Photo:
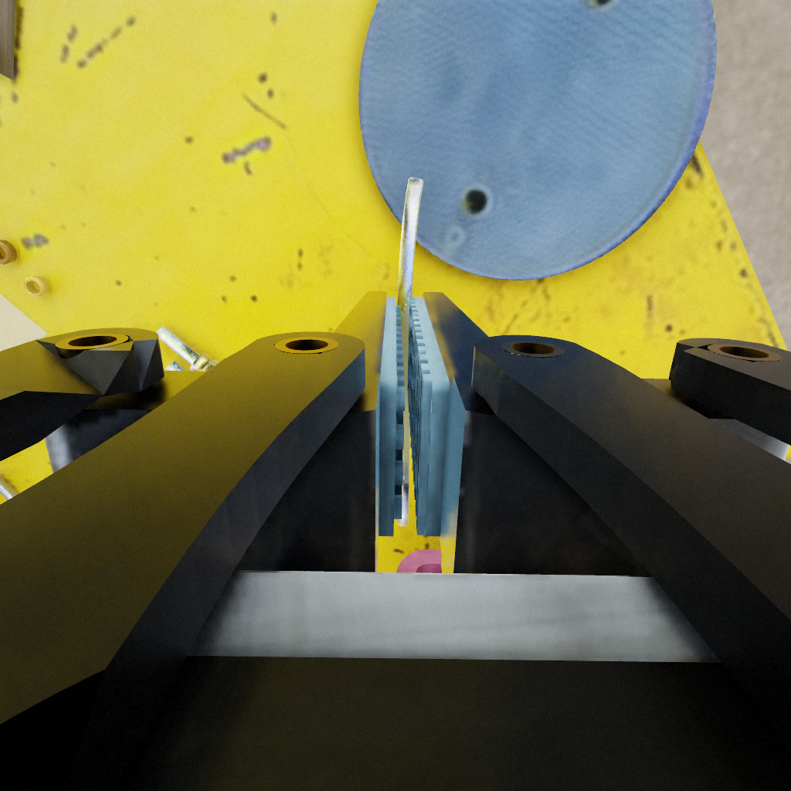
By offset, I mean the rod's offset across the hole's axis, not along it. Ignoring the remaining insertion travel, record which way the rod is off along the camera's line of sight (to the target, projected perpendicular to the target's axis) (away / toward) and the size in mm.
Away, 3.7 mm

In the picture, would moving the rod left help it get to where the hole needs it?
No

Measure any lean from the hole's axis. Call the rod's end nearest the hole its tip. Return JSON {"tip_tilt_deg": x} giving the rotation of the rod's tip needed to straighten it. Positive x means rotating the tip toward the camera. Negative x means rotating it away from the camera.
{"tip_tilt_deg": -10}

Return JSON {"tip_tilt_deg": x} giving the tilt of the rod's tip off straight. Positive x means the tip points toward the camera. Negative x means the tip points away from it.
{"tip_tilt_deg": 10}

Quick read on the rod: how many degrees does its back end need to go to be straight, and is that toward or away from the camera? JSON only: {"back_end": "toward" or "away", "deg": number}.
{"back_end": "toward", "deg": 10}
